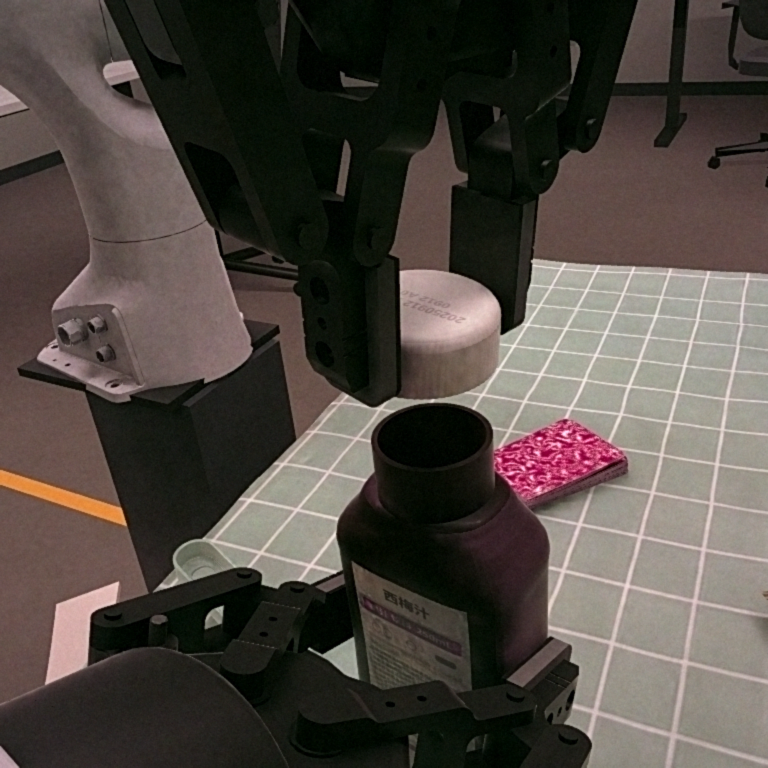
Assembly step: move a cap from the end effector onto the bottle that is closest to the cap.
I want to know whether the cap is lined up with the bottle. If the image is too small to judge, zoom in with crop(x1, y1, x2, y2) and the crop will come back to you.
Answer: crop(250, 230, 530, 510)
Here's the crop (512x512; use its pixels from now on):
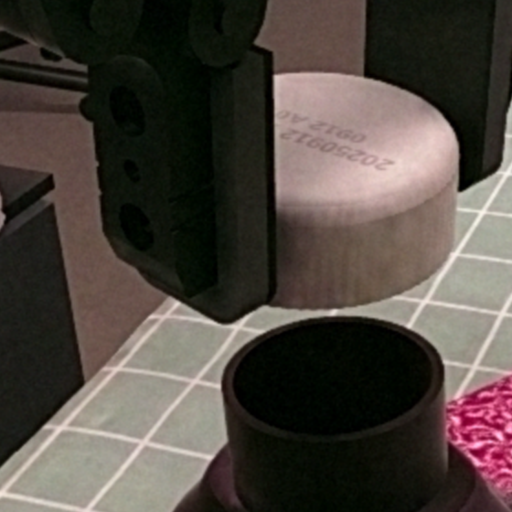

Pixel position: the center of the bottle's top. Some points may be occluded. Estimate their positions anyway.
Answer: (331, 373)

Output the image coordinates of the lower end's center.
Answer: (311, 230)

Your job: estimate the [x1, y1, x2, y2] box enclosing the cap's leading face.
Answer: [168, 160, 454, 312]

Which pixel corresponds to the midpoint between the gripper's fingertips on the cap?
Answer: (323, 192)

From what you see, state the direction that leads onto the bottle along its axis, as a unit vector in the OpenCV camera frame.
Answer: [0.09, 0.87, 0.49]

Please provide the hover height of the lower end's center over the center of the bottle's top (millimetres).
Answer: 26 mm

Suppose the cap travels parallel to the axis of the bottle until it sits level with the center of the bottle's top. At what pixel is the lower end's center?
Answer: (322, 378)

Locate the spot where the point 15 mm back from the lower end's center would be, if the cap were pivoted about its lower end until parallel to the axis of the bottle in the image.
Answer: (303, 135)

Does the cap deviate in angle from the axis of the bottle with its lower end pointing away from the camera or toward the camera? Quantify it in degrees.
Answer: away, 4°

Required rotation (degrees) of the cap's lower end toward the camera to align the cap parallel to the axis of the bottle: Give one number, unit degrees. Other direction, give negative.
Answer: 4

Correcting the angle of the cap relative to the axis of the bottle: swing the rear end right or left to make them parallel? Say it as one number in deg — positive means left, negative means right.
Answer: 4

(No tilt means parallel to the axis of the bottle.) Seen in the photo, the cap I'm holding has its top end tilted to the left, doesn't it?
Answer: No

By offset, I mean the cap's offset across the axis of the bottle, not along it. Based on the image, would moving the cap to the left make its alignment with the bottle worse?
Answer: Yes

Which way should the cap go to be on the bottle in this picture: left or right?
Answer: right

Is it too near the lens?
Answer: Yes

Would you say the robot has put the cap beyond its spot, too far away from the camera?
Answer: No
